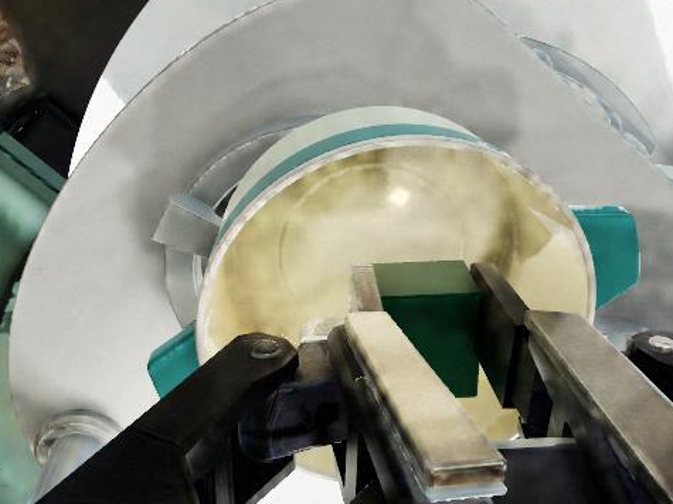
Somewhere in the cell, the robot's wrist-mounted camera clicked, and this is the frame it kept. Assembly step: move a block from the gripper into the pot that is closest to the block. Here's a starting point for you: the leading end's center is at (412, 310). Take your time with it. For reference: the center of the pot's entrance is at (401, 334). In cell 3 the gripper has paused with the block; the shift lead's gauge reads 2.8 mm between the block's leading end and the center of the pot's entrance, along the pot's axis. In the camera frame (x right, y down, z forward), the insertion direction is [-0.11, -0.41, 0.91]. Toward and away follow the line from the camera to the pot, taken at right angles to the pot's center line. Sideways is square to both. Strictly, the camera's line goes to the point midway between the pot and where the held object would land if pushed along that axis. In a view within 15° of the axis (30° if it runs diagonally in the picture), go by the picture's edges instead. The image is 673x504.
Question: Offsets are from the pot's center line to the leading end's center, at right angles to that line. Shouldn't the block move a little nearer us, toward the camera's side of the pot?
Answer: No
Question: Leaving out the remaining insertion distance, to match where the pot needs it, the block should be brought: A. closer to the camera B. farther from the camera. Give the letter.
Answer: B
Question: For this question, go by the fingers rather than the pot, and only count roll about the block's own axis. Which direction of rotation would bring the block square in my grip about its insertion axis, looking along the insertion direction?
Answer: Clockwise
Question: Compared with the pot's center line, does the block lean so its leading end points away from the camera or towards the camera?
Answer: away
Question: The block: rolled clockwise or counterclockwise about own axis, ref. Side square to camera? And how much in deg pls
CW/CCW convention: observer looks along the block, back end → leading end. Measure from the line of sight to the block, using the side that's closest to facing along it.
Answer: clockwise, 17 degrees
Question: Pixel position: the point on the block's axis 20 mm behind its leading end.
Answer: (424, 345)
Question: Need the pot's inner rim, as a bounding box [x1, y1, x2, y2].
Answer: [203, 146, 589, 479]
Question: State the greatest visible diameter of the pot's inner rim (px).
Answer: 393 px
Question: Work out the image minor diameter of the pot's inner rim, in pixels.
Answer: 325 px
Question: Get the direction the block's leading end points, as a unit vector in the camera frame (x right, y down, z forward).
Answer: [-0.05, -0.36, 0.93]
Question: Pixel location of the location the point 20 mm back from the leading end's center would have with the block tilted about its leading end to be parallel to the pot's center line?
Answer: (428, 349)
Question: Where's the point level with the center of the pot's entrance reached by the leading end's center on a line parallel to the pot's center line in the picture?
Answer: (410, 305)
